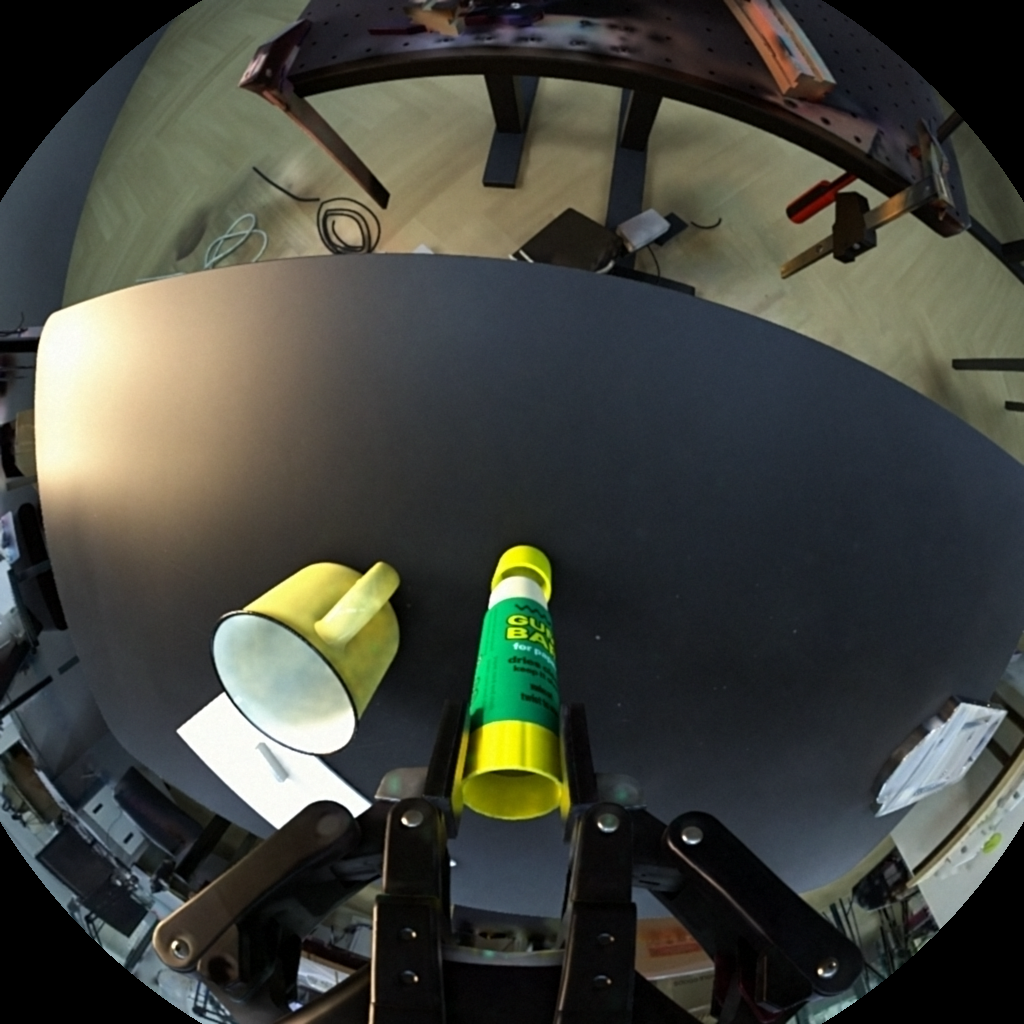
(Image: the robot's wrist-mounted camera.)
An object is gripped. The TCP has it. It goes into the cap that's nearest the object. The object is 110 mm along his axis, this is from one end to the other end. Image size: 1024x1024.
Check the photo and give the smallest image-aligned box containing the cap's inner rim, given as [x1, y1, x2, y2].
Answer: [494, 565, 547, 613]
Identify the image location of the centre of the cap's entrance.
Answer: (520, 590)
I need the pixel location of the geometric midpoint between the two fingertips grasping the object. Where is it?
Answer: (514, 723)
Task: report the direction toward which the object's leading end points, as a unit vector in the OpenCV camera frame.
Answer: [0.03, -0.32, 0.95]
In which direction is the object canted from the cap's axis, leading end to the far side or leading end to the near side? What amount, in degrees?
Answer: Near side, 4°
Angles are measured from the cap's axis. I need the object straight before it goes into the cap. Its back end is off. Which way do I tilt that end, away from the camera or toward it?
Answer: Toward the camera.
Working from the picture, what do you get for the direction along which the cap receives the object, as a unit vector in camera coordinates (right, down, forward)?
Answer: [0.10, -0.25, 0.96]
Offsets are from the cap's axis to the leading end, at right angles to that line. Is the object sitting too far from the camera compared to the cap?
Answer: No
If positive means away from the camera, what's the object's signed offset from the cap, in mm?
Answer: -1.5 mm
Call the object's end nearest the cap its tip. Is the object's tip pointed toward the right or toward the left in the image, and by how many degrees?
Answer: Toward the left, 4°
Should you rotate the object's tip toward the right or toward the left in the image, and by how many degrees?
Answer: Toward the right, 4°
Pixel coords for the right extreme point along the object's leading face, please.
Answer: (543, 601)
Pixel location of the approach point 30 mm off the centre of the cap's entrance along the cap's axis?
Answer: (515, 618)
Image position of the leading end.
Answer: (518, 598)
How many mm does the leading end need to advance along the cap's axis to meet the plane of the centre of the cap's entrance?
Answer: 12.5 mm
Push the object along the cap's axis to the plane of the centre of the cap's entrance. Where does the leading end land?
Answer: (520, 587)
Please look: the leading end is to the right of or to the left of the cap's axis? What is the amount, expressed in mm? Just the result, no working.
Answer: Left, 0.4 mm
